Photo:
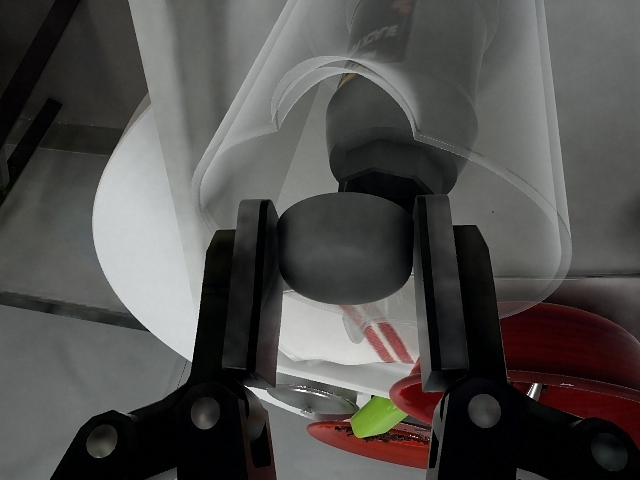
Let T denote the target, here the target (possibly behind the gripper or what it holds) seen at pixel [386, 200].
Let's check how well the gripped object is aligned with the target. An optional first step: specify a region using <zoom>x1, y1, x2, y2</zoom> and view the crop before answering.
<zoom>220, 90, 520, 390</zoom>
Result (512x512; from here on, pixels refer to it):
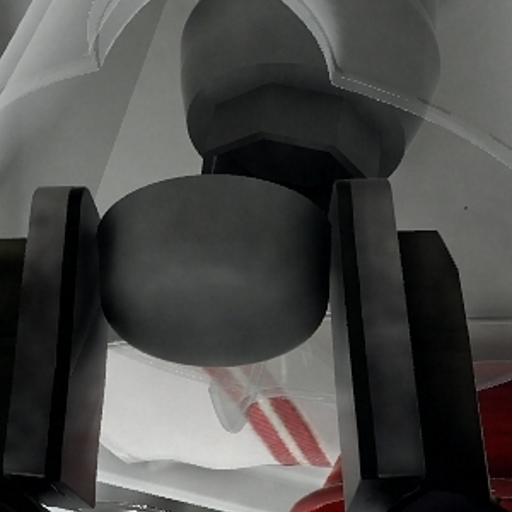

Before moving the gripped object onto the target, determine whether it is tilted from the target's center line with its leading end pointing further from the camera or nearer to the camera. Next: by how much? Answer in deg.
2.5 degrees further
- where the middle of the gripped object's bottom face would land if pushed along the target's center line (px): (230, 174)
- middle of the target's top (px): (283, 189)
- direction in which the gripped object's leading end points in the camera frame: [0.03, -0.85, 0.52]

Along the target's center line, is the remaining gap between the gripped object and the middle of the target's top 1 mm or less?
no
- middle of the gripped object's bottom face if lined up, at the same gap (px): (270, 260)

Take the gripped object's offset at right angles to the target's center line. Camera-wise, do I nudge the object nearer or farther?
farther
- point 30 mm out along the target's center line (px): (246, 389)
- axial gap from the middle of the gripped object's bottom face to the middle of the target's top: 11.5 mm
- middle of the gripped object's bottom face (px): (214, 245)

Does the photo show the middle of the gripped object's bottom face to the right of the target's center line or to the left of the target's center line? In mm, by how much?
7.7 mm left

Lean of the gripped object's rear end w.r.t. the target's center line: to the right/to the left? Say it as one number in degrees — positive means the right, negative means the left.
+10.3
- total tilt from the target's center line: 10.6 degrees
